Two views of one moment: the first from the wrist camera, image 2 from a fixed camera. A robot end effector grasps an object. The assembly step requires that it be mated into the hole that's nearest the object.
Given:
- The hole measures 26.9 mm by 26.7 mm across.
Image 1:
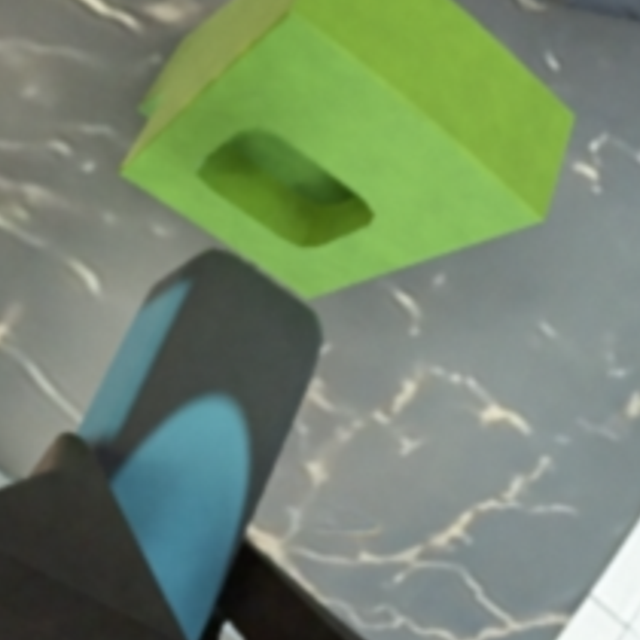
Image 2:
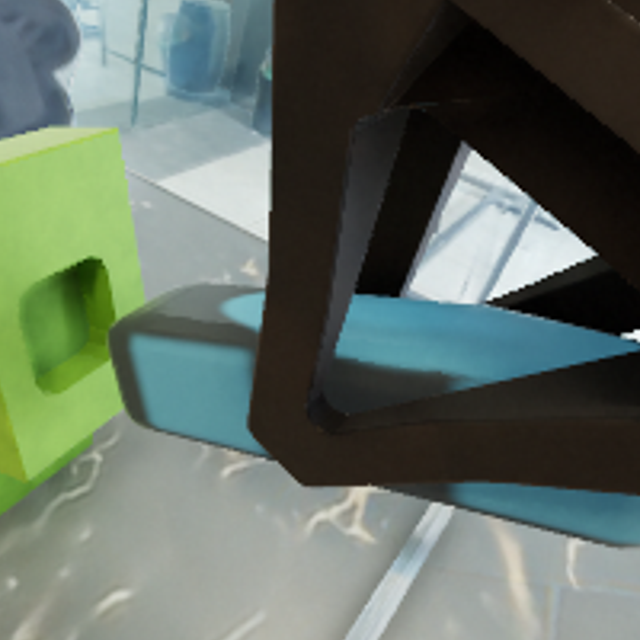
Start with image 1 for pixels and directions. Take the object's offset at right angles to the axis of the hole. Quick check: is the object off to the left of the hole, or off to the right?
It's off to the right.
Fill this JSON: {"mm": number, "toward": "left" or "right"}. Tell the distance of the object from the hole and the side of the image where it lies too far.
{"mm": 1.9, "toward": "right"}
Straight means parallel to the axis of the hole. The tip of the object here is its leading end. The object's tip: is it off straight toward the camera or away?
Away, by 5°.
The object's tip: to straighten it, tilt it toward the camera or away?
Toward, by 5°.
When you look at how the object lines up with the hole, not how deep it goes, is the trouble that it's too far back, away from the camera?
Yes
